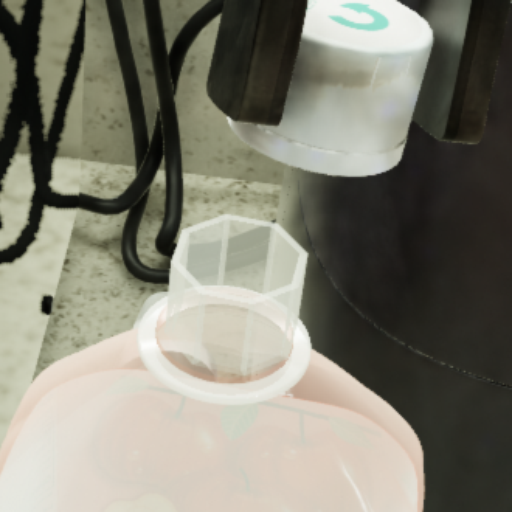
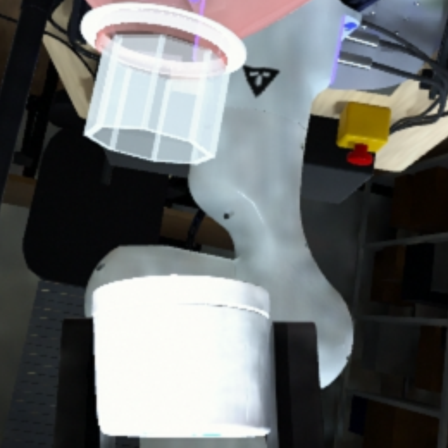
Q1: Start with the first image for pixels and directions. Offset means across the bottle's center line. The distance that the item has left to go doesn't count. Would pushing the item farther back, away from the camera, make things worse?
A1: Yes

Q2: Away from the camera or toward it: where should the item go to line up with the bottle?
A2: Toward it

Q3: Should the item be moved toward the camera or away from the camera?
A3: toward the camera

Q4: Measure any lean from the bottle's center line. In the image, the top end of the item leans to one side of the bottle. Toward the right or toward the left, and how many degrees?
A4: Toward the right, 6.8°

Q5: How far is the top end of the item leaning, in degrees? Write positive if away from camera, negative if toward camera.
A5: +11.8°

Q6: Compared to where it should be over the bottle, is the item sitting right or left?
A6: right
